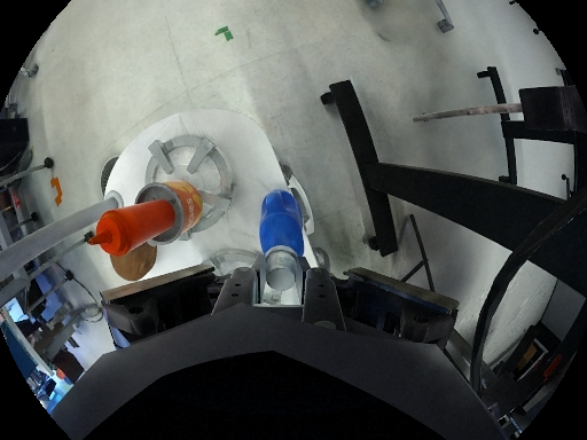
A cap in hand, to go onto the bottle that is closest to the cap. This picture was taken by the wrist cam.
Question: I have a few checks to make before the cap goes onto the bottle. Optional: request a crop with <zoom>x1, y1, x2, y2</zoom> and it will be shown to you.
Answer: <zoom>210, 210, 330, 330</zoom>
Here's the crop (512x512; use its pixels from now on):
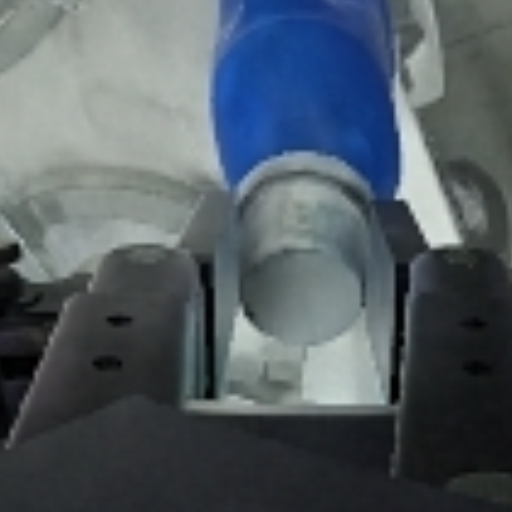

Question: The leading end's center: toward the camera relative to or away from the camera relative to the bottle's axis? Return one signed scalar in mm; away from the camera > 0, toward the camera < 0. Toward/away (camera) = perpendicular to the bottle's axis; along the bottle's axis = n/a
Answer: 0

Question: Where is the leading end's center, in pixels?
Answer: (304, 216)

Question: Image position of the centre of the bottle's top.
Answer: (304, 159)

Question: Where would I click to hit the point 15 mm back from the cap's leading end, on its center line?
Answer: (302, 265)

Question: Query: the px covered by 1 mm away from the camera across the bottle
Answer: 4.6

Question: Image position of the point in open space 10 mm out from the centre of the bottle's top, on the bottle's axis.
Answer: (304, 181)

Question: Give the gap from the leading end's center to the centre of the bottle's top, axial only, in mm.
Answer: 23

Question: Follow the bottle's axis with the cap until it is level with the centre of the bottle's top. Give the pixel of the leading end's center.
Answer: (303, 160)

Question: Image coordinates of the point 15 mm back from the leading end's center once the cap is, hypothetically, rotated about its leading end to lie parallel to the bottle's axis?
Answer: (304, 260)

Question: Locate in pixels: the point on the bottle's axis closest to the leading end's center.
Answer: (304, 215)
